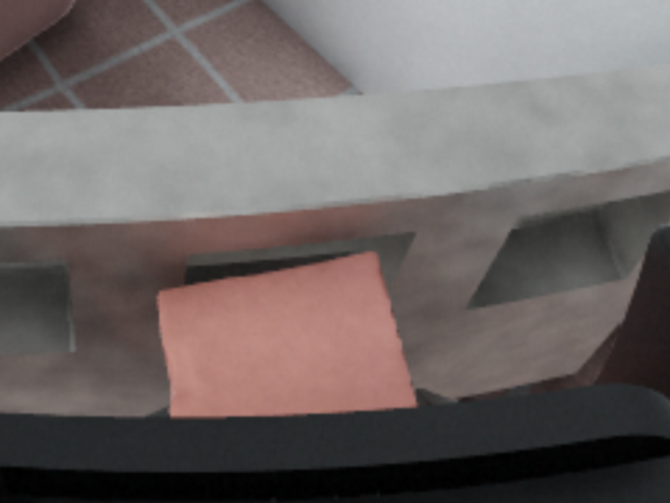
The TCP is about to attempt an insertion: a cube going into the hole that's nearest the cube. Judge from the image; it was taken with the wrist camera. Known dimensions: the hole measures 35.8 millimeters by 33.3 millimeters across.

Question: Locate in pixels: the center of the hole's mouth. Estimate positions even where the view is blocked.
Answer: (290, 294)
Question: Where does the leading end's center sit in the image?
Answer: (276, 314)
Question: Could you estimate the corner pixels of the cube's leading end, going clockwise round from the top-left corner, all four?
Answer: (155, 287), (375, 247), (379, 334), (190, 369)
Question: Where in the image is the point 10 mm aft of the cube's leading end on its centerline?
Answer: (286, 368)
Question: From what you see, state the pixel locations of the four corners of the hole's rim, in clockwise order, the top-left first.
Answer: (187, 254), (416, 231), (374, 324), (177, 345)
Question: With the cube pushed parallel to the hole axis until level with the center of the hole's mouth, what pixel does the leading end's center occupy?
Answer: (272, 297)
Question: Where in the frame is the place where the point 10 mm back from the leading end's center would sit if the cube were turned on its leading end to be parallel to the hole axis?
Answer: (287, 369)
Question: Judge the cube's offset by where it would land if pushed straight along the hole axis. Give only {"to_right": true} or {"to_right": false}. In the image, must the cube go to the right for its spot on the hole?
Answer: {"to_right": true}
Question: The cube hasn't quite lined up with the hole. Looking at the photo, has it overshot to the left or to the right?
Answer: It has overshot to the left.
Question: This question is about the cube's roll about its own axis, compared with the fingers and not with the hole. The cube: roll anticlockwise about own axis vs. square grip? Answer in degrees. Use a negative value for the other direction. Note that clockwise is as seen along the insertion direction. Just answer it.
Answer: 3
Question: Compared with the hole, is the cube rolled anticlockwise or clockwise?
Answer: anticlockwise
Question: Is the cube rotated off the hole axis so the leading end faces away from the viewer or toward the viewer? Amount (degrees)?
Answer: away, 3°
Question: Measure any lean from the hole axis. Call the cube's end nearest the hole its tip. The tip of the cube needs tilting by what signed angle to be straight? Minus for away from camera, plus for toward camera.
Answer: +3°
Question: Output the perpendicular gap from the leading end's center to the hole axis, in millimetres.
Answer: 3.0 mm
